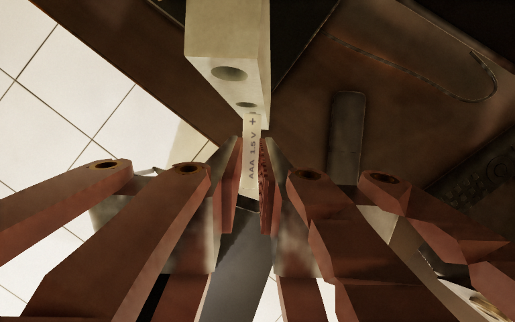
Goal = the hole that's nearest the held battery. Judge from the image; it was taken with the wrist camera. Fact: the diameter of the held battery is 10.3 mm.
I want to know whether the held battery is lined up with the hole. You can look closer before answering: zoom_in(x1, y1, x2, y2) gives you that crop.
zoom_in(200, 70, 310, 180)
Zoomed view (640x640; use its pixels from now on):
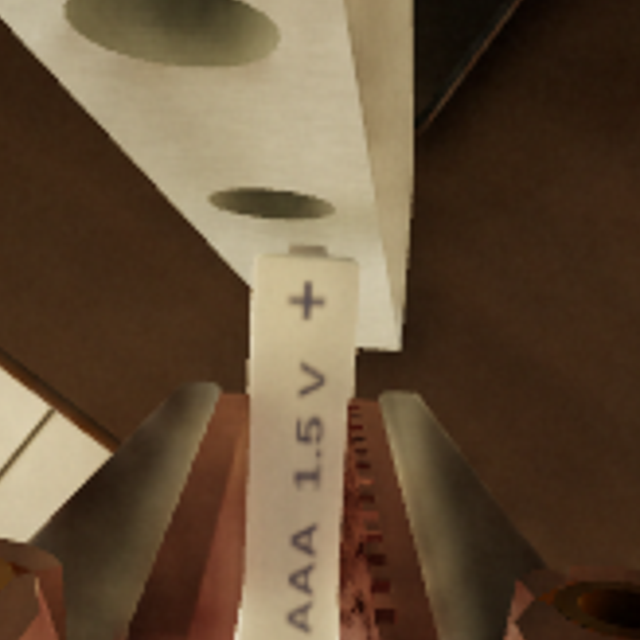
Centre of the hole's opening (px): (272, 205)
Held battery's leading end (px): (308, 245)
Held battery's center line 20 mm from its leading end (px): (297, 451)
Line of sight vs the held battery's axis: 87.0°
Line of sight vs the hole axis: 77.1°
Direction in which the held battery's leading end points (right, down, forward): [0.06, -0.98, -0.20]
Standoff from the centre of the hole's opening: 3 mm
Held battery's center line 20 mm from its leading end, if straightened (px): (294, 453)
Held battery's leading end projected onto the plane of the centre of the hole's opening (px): (310, 213)

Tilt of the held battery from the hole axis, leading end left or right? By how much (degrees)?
1.0° left

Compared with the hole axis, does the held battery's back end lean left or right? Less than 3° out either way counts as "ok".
ok

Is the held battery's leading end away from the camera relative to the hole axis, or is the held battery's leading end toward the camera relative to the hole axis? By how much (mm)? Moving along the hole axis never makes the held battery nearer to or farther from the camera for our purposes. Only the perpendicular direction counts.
2 mm away

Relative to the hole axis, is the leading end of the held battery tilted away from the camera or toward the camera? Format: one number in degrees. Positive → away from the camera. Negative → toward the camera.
-8.0
